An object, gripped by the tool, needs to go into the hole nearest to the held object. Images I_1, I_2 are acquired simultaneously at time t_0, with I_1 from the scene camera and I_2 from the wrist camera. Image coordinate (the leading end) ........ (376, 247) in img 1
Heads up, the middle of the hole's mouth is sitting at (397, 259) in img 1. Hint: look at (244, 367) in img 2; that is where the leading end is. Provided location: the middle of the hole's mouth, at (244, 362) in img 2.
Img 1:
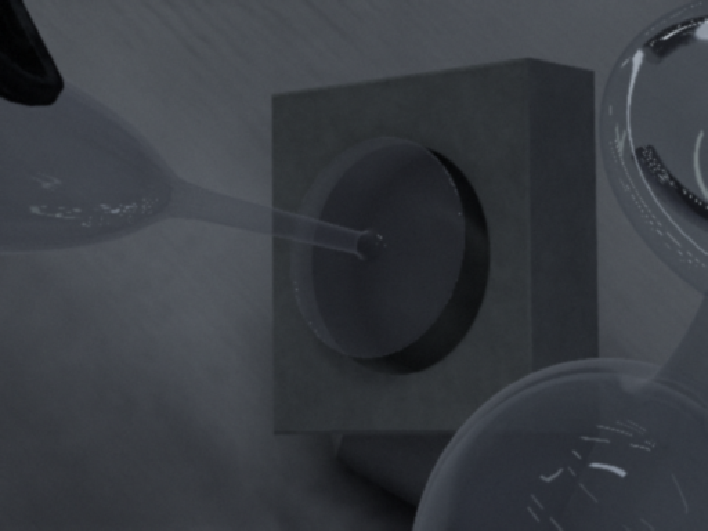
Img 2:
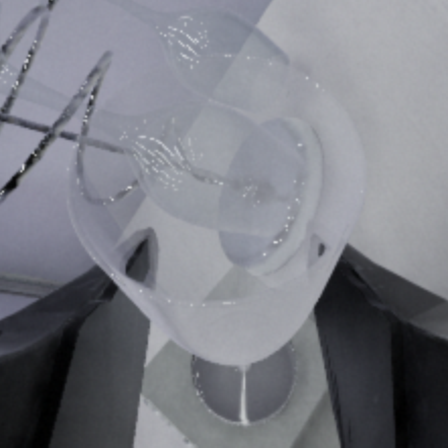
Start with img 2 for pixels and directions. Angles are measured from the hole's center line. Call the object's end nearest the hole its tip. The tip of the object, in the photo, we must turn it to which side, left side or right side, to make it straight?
left
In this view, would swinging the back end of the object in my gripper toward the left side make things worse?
Yes
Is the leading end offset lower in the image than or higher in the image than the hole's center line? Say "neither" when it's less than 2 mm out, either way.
lower
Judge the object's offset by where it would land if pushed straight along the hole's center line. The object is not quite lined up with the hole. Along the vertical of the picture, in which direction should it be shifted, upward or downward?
Upward
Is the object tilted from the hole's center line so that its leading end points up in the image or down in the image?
up
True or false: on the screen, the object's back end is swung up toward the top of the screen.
False
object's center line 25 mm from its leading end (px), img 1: (313, 231)
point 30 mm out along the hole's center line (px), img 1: (319, 252)
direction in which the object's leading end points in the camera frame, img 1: [0.64, 0.15, 0.76]
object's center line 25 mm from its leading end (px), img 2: (243, 357)
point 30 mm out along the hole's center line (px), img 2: (247, 347)
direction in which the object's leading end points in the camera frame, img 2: [0.02, 0.56, 0.83]
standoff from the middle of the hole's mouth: 5.5 mm
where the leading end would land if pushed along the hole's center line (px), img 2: (244, 369)
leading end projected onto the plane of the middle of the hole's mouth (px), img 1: (390, 248)
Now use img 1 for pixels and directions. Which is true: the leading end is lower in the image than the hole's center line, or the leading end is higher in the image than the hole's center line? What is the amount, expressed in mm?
2.6 mm higher
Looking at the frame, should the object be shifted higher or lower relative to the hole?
Lower
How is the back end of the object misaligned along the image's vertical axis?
Tilted up
